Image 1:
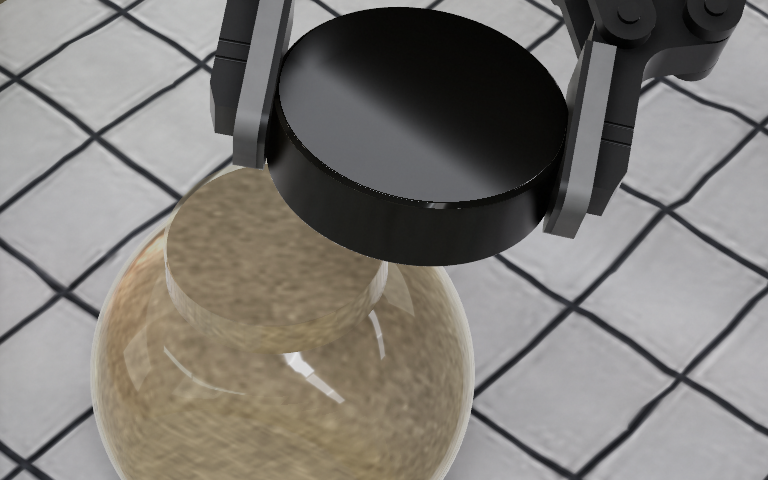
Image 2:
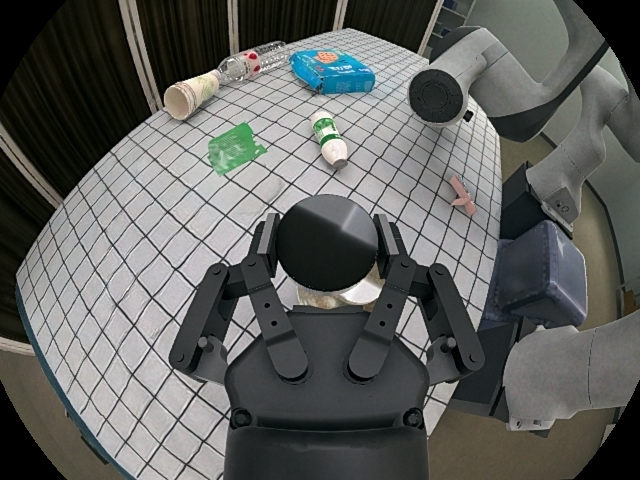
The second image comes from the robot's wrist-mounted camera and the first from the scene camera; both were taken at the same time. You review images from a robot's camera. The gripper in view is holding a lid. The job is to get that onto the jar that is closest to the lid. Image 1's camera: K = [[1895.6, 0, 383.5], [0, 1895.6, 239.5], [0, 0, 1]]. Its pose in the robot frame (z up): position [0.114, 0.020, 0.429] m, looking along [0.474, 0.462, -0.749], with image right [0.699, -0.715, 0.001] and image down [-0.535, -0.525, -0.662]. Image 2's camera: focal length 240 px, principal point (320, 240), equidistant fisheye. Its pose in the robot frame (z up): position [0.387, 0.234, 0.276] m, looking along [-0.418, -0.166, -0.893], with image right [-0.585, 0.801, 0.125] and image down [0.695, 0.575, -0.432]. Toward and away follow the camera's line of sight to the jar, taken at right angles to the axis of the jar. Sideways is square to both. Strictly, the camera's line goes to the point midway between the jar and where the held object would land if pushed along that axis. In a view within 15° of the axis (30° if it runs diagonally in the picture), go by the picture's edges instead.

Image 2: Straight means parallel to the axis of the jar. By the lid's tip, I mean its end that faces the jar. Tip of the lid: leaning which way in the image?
Right
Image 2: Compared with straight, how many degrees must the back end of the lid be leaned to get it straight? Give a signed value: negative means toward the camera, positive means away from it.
+7.1°
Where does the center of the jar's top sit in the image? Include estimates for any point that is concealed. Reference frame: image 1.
(275, 238)
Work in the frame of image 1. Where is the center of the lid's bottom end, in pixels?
(410, 161)
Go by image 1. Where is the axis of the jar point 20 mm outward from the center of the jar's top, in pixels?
(271, 179)
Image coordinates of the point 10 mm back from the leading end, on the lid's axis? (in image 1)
(417, 127)
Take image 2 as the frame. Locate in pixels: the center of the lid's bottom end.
(326, 248)
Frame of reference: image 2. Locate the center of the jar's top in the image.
(359, 270)
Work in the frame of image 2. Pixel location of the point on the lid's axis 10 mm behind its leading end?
(327, 243)
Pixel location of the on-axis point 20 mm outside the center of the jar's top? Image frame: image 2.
(366, 262)
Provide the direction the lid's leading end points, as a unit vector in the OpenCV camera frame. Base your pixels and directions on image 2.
[0.00, 0.37, 0.93]
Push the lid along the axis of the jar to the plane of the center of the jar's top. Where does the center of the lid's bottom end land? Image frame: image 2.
(320, 265)
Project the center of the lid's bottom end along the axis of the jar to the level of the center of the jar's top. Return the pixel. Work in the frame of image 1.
(409, 263)
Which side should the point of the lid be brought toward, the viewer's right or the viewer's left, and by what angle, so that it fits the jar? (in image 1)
The viewer's right, 7.8°
